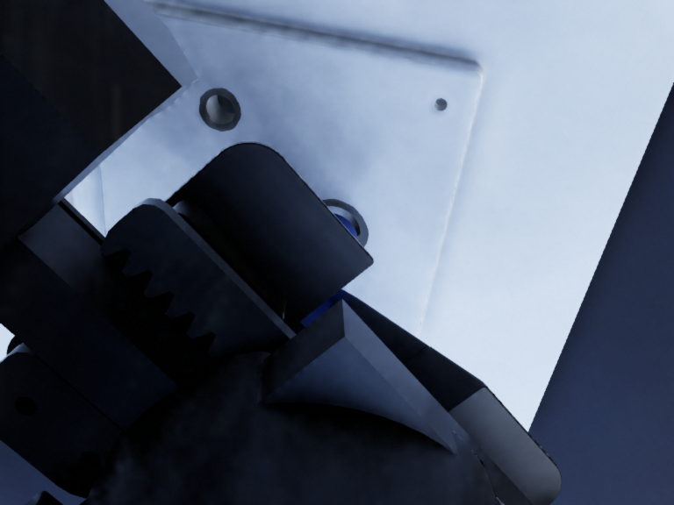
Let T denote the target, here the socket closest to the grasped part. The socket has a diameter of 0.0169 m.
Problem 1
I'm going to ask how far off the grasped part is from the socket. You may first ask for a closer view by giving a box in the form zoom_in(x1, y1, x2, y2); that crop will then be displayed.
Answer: zoom_in(280, 190, 380, 290)
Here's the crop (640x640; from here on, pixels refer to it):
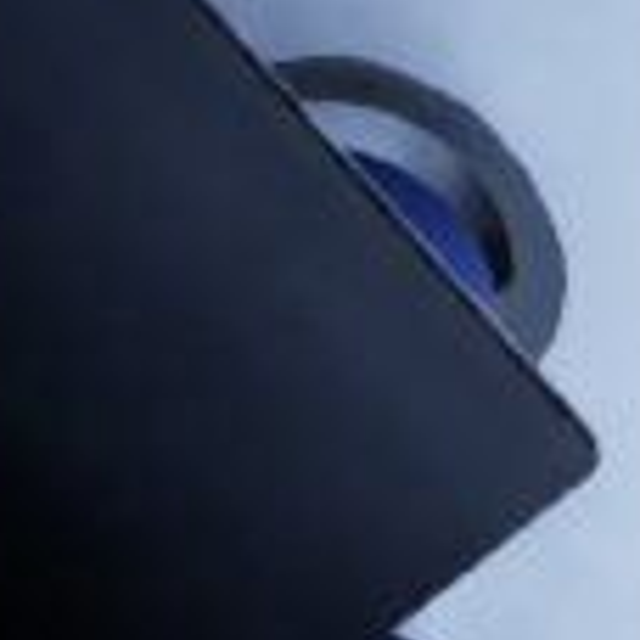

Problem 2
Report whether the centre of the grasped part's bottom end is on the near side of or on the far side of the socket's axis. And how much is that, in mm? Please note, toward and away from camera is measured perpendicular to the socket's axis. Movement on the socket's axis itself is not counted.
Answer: Near side, 1 mm

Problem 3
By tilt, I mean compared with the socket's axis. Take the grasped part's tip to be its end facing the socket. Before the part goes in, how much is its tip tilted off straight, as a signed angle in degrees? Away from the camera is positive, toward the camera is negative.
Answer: -3°

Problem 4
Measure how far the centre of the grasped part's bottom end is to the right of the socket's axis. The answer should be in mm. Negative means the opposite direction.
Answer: 0

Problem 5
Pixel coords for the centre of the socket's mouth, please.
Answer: (339, 260)

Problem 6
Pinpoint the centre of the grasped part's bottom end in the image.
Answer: (334, 286)

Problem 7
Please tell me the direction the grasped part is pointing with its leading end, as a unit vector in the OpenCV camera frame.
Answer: [0.25, -0.53, 0.81]

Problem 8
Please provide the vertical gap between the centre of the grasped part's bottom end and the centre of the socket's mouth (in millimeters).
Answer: 3 mm

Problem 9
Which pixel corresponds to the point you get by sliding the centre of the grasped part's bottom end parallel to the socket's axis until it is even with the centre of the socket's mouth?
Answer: (347, 253)
